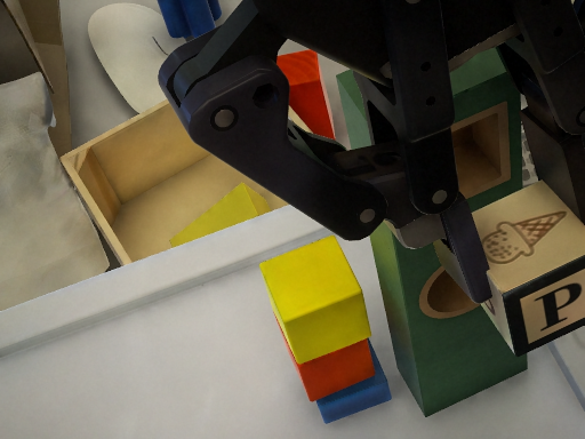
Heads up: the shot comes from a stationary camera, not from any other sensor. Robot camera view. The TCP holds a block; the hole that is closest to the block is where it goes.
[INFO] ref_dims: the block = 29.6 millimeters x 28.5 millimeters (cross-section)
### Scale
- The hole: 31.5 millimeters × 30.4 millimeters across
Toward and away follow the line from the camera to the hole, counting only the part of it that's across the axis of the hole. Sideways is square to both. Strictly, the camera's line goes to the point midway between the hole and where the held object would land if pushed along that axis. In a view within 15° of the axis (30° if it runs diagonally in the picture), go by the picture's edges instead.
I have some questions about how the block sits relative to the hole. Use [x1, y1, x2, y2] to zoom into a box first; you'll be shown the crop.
[225, 79, 585, 439]
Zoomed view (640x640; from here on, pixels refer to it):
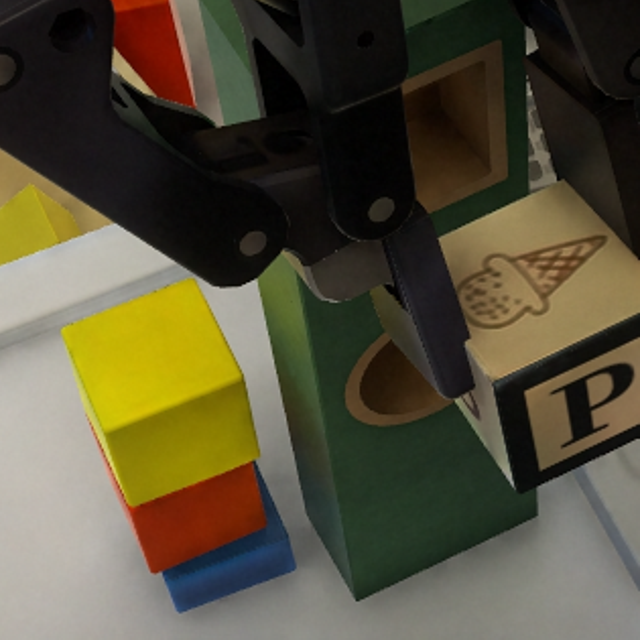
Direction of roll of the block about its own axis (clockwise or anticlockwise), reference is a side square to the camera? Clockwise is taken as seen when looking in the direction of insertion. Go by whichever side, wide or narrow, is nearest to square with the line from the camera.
Clockwise
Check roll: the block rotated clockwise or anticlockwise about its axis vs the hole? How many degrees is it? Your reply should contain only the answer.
Anticlockwise, 2.8°
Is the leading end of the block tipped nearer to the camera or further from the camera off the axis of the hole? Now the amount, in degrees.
Further, 6.1°
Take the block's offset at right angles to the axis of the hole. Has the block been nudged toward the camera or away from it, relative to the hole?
Toward it
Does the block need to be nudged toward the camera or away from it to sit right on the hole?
Away from it
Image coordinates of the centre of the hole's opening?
(407, 154)
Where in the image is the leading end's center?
(496, 271)
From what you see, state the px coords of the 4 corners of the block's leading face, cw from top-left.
(400, 252), (569, 173), (585, 289), (427, 364)
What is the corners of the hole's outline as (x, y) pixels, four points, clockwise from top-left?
(316, 133), (485, 58), (491, 174), (333, 245)
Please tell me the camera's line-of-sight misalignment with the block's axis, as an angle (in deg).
51.7°
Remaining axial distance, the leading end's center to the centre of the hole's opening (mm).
31.5 mm
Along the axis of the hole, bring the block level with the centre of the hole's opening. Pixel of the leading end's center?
(404, 144)
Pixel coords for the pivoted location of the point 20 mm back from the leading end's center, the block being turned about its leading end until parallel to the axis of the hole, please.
(560, 361)
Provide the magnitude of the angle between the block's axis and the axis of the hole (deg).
6.1°
